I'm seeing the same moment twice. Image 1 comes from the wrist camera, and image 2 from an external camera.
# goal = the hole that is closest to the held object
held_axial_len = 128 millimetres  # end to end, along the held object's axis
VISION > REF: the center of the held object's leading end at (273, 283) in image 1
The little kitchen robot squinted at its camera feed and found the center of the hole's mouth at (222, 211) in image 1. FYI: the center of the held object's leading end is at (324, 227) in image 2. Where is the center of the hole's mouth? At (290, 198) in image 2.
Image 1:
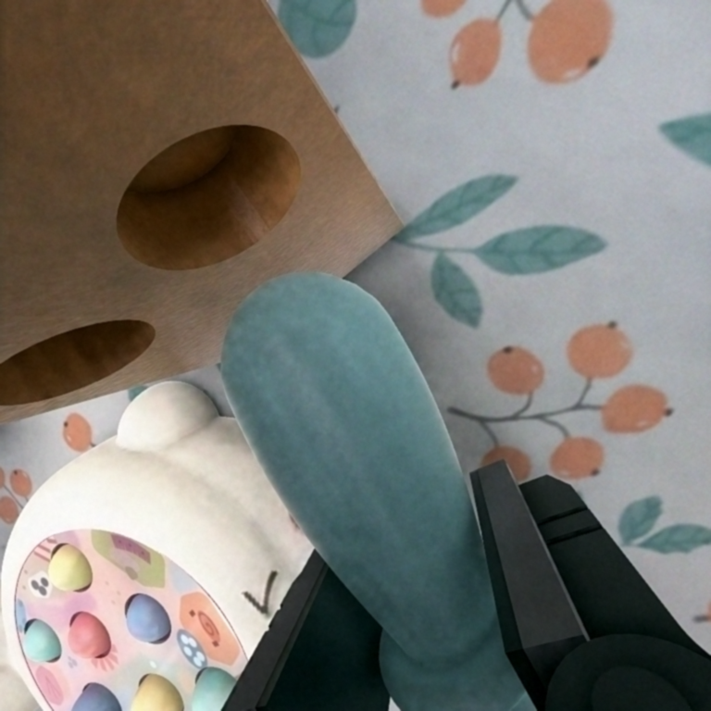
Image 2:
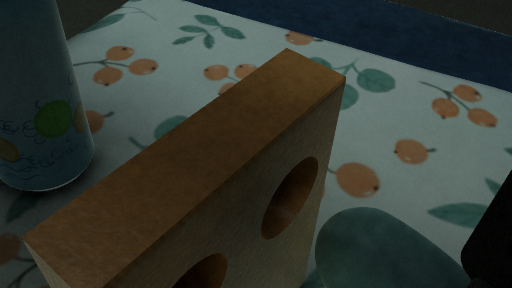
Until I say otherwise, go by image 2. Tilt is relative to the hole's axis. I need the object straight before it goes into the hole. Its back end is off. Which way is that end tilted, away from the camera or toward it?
Toward the camera.
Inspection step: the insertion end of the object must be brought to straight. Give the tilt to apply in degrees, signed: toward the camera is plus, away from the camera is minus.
6°
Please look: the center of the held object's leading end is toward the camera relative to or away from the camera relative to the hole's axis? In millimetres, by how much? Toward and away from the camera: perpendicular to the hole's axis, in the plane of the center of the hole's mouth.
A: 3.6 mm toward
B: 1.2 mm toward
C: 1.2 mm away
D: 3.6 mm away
C
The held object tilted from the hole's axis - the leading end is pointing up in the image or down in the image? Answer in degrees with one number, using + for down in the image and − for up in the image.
-3
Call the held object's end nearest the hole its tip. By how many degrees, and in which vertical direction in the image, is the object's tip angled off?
3° up
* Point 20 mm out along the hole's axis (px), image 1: (288, 305)
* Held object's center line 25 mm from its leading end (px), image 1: (339, 408)
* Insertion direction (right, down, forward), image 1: [-0.57, -0.82, 0.02]
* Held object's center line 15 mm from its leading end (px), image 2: (361, 254)
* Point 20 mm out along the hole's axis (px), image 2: (340, 231)
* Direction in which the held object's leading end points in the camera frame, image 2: [-0.70, -0.49, 0.53]
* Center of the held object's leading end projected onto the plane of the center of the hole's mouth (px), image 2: (289, 203)
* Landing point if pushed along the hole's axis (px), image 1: (226, 216)
